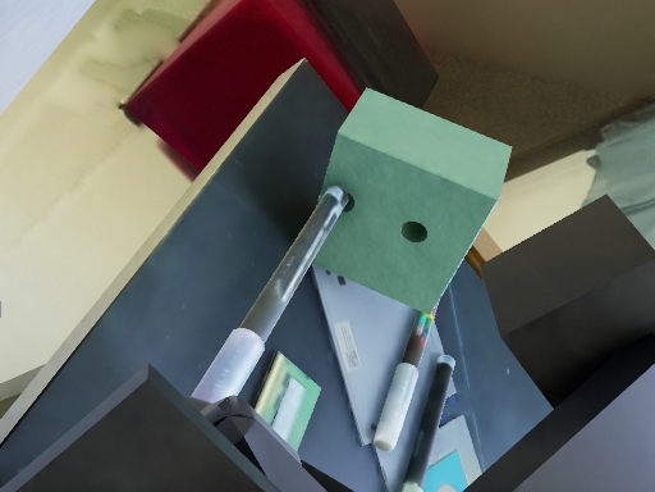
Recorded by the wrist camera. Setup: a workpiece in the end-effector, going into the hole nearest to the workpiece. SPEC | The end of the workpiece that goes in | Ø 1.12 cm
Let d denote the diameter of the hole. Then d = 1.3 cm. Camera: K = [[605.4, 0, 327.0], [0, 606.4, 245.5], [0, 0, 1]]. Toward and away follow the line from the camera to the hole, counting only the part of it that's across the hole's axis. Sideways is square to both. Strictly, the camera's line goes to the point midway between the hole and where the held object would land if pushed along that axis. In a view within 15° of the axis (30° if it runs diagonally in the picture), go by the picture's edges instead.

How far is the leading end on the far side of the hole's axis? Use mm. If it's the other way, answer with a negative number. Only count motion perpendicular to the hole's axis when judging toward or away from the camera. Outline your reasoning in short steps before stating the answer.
Leading end at (337, 195), hole at (342, 201)
Gap along the axis ≈ 3.1 mm
Pushed straight in, it lands at (339, 191)
Its miss has a component of 7.5 px nearer to the camera
Scale that way ≈ 1.59 px/mm
Offset = 7.5 / 1.59 = 4.7 mm
Answer: -4.7

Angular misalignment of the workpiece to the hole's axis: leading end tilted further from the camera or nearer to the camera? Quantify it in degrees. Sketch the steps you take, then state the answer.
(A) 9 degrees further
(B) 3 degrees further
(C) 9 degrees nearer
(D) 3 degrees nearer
Leading end at (337, 195)
50 mm back along its center line: (296, 261)
If it were straight, that would be at (297, 266)
The difference has a component of 4.2 px nearer to the camera
At about 1.61 px/mm, that's 4.2 / 1.61 = 2.6 mm
Its rear end leans asin(2.6 / 50) = 3° that way, so its leading end points further from the camera
Answer: B
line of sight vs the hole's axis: 42 degrees
